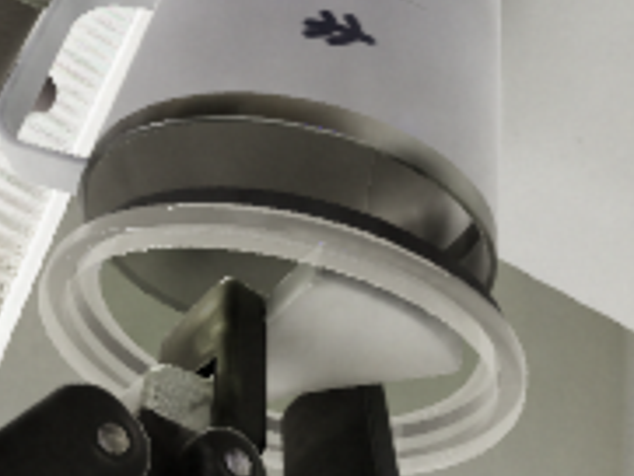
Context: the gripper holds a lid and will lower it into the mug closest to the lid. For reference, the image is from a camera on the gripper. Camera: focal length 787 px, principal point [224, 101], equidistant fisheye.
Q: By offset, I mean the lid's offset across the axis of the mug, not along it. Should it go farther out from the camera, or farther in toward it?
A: Farther out from the camera, 5.4 mm.
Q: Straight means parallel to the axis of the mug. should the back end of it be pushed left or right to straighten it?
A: right
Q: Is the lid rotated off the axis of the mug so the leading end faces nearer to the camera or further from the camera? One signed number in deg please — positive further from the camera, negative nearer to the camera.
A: 5
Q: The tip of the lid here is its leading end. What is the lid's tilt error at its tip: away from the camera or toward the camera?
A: The tip is off by 5° away from the camera.
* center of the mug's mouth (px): [280, 259]
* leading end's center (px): [284, 332]
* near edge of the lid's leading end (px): [319, 195]
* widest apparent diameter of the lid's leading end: 445 px
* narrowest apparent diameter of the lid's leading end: 226 px
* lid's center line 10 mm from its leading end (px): [271, 378]
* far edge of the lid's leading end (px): [260, 416]
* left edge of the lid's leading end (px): [74, 273]
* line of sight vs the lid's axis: 61°
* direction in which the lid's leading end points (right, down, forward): [0.27, -0.67, 0.69]
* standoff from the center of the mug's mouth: 0.0186 m
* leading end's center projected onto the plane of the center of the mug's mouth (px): [302, 250]
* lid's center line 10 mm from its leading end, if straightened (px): [272, 380]
